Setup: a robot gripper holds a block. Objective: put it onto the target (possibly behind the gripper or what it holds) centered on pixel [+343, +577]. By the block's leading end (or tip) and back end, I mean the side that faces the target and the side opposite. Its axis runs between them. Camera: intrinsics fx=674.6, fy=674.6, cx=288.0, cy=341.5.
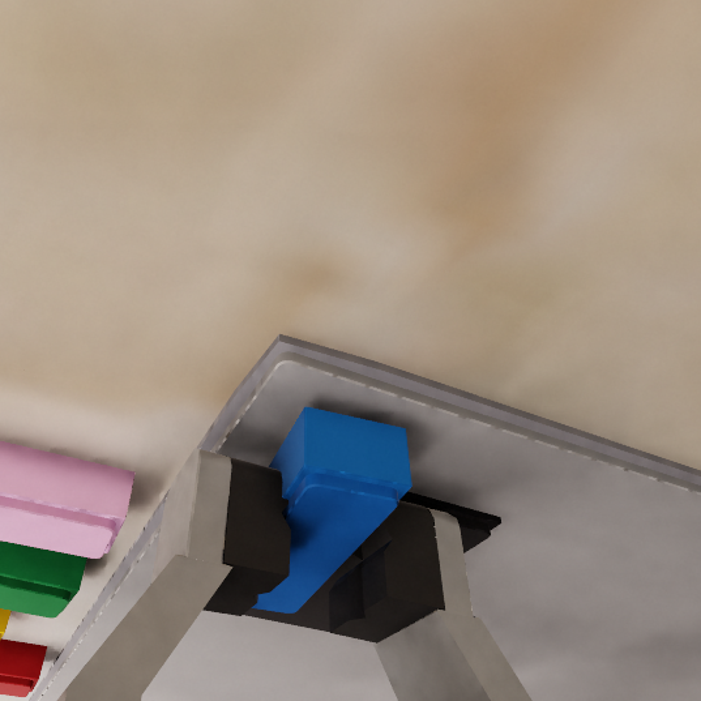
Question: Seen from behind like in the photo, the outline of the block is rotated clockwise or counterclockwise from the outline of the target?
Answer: counterclockwise
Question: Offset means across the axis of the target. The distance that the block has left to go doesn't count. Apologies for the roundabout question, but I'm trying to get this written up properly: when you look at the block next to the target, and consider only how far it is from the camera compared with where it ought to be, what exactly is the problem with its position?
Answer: It's too close to the camera
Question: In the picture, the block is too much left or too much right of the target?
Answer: Too much left
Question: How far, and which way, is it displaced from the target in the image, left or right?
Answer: 7.9 mm left
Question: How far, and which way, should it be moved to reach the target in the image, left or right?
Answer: 7.9 mm right
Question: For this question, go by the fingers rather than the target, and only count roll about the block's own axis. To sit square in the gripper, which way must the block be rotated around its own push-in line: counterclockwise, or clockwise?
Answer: It must be rotated clockwise, by 6 degrees.
